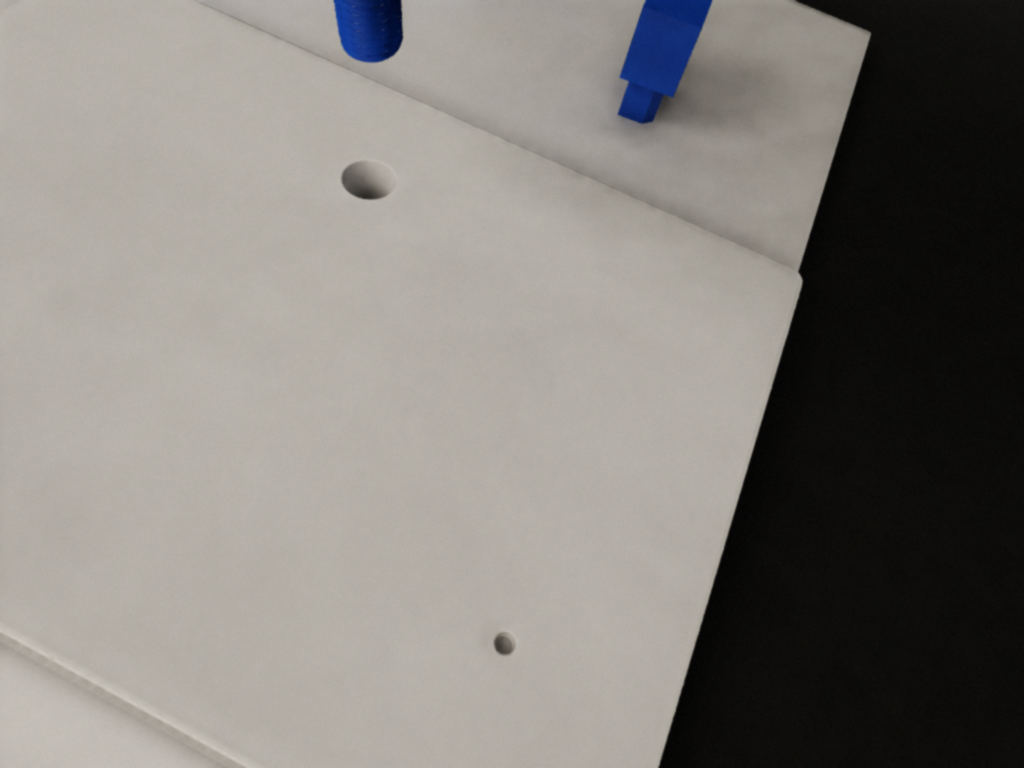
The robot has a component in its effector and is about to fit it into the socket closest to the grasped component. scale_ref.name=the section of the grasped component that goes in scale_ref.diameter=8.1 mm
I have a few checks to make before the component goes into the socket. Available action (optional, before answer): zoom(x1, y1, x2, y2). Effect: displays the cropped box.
zoom(140, 0, 590, 450)
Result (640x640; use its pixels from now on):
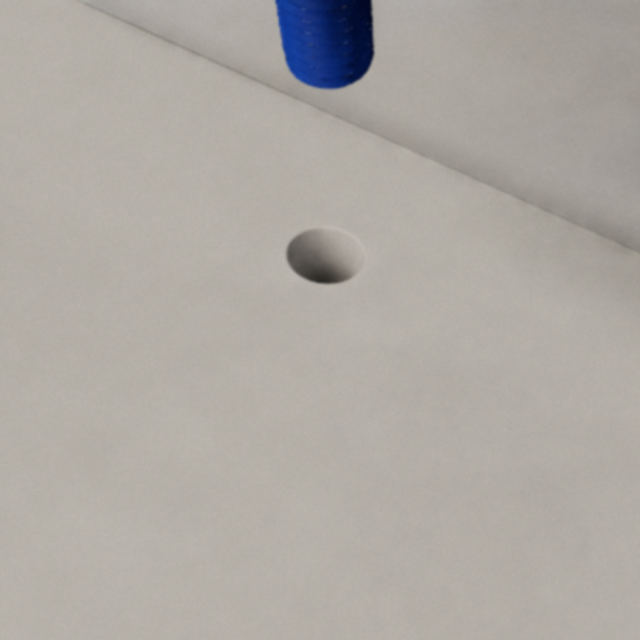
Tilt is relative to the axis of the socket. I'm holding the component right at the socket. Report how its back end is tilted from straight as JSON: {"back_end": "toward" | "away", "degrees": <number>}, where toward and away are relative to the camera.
{"back_end": "toward", "degrees": 14}
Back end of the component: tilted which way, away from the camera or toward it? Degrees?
Toward the camera, 14°
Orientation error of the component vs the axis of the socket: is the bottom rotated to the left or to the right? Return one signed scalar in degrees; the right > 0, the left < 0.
4
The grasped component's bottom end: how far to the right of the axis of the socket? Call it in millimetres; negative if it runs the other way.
1
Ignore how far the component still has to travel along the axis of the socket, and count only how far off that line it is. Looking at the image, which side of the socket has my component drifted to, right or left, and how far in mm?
Right, 1 mm
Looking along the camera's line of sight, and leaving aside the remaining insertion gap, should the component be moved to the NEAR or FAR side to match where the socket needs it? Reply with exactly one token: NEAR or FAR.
FAR
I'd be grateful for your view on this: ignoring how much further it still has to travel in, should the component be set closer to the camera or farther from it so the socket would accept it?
farther
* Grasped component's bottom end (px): [328, 52]
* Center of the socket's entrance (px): [326, 254]
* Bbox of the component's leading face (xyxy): [283, 16, 374, 90]
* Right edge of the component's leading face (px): [374, 54]
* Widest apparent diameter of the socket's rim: 76 px
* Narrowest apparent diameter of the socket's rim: 54 px
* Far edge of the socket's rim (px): [325, 227]
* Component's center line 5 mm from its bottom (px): [324, 10]
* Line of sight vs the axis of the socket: 45 degrees
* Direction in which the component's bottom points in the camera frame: [-0.12, 0.27, 0.95]
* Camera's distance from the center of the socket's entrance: 12.9 cm
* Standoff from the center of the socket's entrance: 31 mm
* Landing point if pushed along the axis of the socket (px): [332, 291]
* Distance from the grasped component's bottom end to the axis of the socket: 6 mm
